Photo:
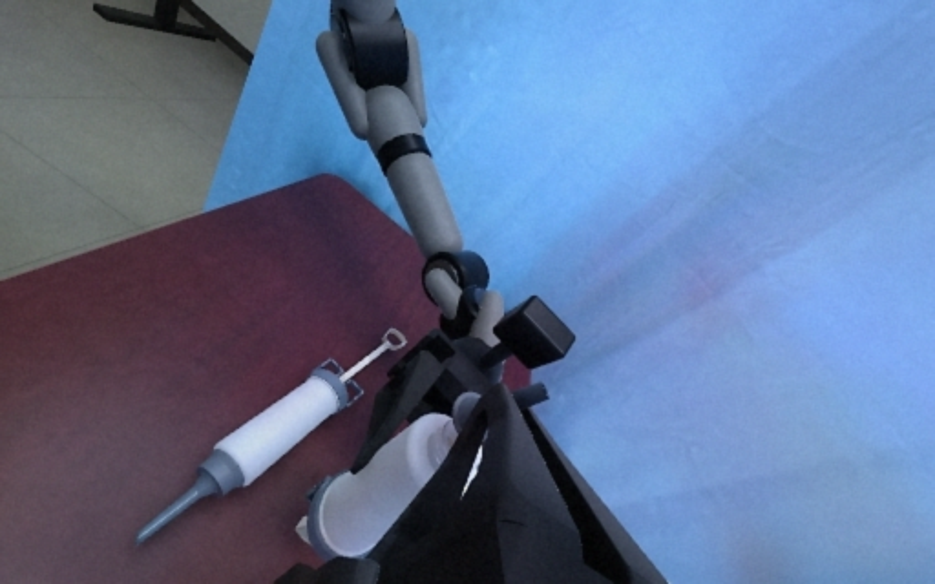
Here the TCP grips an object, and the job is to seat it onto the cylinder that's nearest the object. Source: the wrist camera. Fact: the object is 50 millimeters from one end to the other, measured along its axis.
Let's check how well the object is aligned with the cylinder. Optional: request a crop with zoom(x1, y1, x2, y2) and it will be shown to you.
zoom(400, 340, 620, 560)
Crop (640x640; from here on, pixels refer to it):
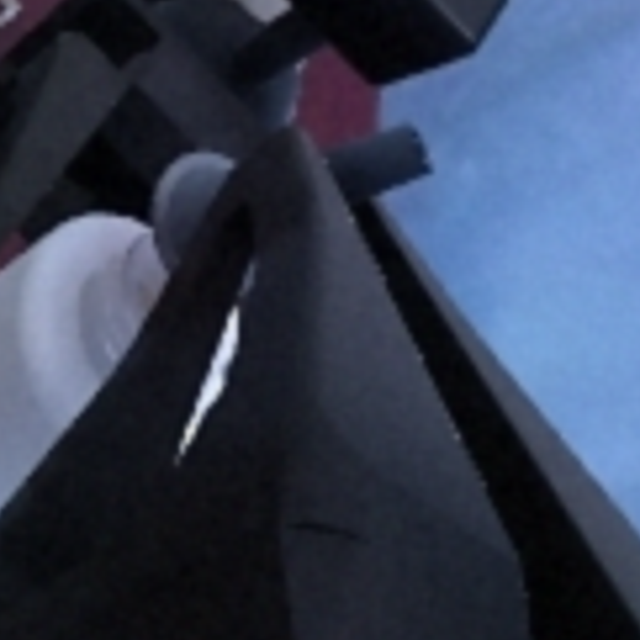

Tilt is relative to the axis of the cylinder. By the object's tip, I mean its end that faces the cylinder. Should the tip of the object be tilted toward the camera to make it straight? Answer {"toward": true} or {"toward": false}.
{"toward": true}

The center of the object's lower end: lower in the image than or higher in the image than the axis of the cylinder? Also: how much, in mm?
higher, 8 mm

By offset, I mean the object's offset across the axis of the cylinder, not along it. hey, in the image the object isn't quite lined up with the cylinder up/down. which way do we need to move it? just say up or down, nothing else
down

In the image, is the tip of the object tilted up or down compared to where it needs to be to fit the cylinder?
up

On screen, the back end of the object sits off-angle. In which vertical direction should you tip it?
Up
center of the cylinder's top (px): (184, 299)
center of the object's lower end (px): (209, 224)
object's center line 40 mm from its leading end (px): (382, 161)
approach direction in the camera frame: [-0.63, 0.60, 0.48]
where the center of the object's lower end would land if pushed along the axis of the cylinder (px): (154, 261)
